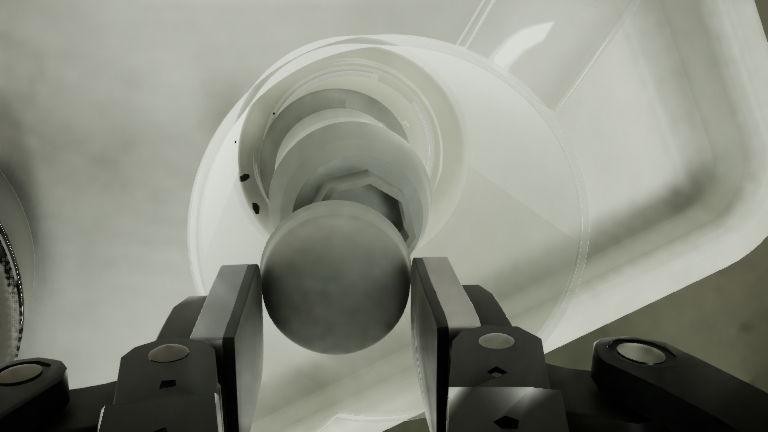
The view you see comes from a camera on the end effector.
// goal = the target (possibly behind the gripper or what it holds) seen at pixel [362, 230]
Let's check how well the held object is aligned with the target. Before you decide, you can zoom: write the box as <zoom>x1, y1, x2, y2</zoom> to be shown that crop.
<zoom>230, 152, 510, 432</zoom>
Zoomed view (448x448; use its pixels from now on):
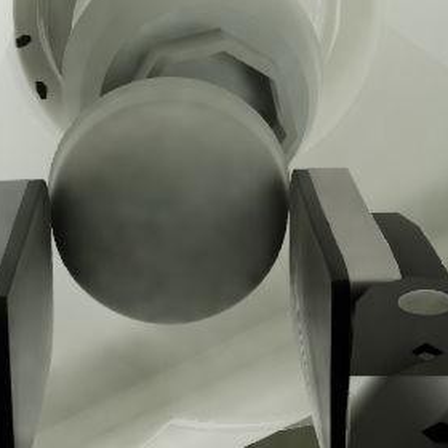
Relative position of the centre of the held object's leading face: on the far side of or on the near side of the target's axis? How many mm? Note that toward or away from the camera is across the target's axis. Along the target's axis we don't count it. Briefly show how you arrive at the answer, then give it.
Leading end at (169, 194), target at (211, 125)
Gap along the axis ≈ 17.2 mm
Pushed straight on, it lands at (159, 151)
Its miss has a component of 8.5 px to the far side
Scale that way ≈ 7.03 px/mm
Offset = 8.5 / 7.03 = 1.2 mm
So: far side, 1.2 mm
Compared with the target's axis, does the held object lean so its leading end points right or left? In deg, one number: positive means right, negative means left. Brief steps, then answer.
Leading end at (169, 194)
10 mm back along its center line: (169, 223)
If it were straight, that would be at (177, 224)
The difference has a component of 6.8 px left
At about 8.7 px/mm, that's 6.8 / 8.7 = 0.8 mm
Its back end leans asin(0.8 / 10) = 5° that way, so its leading end points right
So: 5
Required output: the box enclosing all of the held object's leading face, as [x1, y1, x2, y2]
[48, 77, 290, 306]
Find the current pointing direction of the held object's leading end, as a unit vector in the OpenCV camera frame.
[-0.05, -0.26, 0.96]
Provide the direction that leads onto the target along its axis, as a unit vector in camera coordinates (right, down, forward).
[-0.14, -0.27, 0.95]
